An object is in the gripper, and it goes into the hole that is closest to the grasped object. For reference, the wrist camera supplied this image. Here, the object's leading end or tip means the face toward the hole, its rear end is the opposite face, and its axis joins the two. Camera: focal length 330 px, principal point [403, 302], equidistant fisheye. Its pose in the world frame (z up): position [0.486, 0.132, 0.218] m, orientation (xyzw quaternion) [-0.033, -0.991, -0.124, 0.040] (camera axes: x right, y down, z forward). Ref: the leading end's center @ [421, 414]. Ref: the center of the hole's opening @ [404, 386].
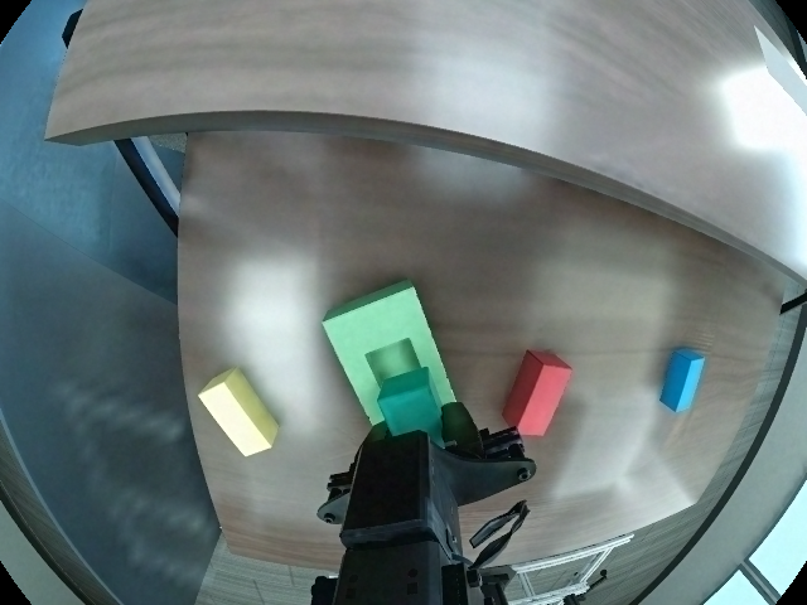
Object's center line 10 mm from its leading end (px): [421, 422]
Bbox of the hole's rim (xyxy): [363, 336, 440, 428]
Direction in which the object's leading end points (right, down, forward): [0.06, -0.17, 0.98]
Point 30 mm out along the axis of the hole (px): [408, 410]
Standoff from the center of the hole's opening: 16.6 mm
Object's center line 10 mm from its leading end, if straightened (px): [423, 423]
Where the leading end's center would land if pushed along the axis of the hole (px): [418, 400]
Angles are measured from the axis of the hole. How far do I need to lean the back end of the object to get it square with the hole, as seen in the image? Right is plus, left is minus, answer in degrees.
7°
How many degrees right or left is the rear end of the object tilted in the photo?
7° left.
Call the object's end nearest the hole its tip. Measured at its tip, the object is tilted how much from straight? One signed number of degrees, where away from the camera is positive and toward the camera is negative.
+6°
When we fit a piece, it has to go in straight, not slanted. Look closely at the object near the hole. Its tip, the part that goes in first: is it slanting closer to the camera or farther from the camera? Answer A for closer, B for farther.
B
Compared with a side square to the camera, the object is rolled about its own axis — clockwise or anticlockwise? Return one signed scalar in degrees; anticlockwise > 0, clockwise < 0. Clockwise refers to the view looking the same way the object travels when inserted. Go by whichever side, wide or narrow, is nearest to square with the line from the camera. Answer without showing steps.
+20
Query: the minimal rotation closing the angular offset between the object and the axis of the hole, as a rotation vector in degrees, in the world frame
[-5, -8, 0]
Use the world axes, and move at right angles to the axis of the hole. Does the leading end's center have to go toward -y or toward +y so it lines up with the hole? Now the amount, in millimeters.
12.4 mm -y
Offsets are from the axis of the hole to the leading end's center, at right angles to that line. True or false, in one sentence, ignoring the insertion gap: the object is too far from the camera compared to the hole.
True, it is too far from the camera.
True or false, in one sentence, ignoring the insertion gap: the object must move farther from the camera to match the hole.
False, it must not move farther from the camera.
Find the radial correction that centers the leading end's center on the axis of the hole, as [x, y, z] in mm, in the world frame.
[8.8, -12.4, 0.0]
